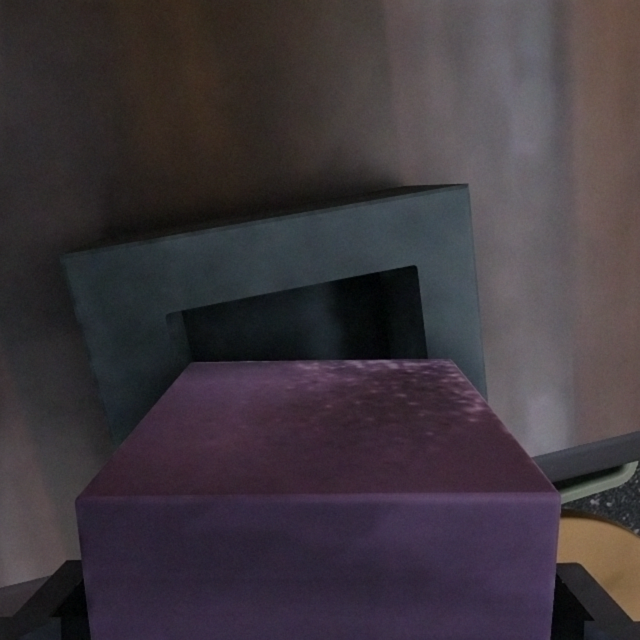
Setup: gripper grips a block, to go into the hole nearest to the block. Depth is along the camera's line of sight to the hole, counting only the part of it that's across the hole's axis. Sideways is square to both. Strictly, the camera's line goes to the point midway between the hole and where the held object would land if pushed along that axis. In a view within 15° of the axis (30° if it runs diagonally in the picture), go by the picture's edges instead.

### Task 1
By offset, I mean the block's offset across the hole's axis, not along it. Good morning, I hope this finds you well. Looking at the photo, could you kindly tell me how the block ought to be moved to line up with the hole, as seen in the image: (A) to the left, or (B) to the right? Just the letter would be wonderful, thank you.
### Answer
B

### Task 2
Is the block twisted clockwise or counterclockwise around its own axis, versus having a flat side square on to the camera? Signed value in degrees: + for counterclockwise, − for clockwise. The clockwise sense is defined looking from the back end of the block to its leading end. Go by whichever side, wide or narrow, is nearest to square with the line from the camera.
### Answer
1.9

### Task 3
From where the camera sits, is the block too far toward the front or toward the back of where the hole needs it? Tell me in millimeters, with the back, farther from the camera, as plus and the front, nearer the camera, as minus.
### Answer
+11.2 mm

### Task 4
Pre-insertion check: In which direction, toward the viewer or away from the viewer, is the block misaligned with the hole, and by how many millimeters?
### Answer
Away from the viewer, 11.2 mm

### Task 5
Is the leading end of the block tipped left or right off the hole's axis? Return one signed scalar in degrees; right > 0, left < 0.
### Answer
10.1

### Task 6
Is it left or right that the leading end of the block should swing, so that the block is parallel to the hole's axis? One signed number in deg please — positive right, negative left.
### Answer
-10.1

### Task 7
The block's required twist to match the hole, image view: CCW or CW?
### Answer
CCW

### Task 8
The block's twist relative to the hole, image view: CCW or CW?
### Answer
CW

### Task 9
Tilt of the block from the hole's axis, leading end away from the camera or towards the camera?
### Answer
away

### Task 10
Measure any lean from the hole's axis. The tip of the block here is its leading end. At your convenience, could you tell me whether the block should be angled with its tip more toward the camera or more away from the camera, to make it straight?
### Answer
Toward
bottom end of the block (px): (322, 480)
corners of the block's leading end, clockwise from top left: (189, 360), (452, 357), (443, 590), (205, 591)
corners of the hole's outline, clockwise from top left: (164, 313), (417, 264), (442, 486), (219, 542)
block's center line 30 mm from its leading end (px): (320, 584)
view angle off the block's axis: 28.5°
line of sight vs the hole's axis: 24.2°
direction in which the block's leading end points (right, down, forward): [0.01, -0.21, 0.98]
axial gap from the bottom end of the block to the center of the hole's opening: 8.5 mm
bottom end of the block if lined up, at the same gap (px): (323, 423)
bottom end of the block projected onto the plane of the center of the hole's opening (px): (314, 460)
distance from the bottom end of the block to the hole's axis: 12.0 mm
